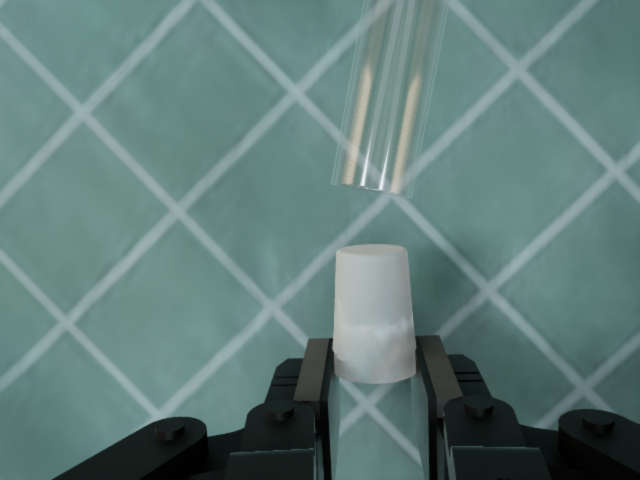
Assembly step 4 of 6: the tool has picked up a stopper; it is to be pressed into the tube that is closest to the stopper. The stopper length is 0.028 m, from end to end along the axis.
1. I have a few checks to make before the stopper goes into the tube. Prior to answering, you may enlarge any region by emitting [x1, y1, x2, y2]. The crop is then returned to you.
[240, 130, 520, 410]
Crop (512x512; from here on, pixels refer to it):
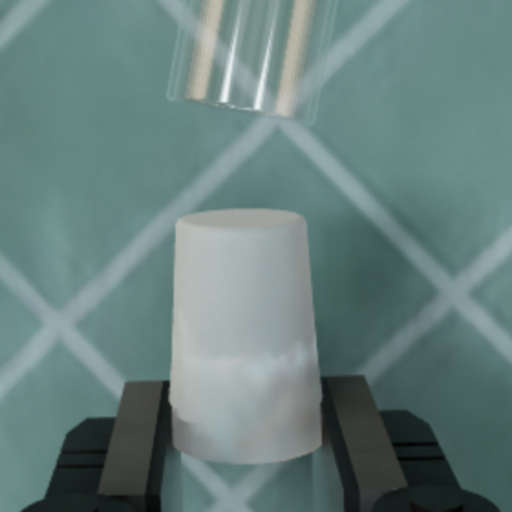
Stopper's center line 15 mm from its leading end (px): (243, 336)
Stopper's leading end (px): (240, 217)
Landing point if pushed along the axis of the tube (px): (259, 114)
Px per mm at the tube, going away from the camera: 0.1
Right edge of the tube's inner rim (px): (307, 123)
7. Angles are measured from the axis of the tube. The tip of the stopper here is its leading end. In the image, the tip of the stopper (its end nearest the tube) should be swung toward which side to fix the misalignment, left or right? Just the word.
right
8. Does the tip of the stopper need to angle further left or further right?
Further right
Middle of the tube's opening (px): (239, 111)
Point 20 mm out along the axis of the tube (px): (212, 259)
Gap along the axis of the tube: 12.7 mm
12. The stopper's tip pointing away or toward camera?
toward
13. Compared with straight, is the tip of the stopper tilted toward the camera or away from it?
The tip is tilted 4° toward the camera.
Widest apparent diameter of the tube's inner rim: 137 px
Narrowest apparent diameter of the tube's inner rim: 2 px
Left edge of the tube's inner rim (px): (172, 99)
